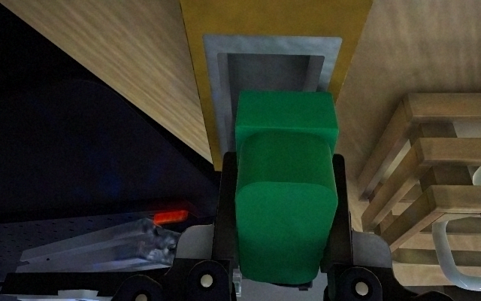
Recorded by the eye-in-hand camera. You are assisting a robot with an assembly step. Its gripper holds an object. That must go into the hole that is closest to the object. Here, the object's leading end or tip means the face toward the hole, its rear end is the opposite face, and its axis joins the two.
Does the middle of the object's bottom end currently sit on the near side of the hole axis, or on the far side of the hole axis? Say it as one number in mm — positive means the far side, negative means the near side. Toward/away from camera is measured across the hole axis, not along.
12.3
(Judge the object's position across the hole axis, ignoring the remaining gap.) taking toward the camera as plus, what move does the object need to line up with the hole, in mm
+12.3 mm
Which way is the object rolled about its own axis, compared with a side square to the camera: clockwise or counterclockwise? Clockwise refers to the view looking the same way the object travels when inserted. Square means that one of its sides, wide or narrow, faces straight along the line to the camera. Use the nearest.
clockwise
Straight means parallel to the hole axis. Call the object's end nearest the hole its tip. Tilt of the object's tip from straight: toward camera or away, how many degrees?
Away, 15°
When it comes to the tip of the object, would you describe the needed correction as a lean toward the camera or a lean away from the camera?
Toward
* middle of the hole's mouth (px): (266, 116)
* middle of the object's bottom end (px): (280, 156)
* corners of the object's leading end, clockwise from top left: (239, 90), (332, 92), (310, 204), (244, 201)
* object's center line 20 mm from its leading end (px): (281, 196)
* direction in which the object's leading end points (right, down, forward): [0.08, -0.71, 0.70]
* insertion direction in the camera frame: [0.06, -0.87, 0.49]
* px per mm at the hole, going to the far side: 1.5
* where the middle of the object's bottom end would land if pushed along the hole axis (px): (280, 133)
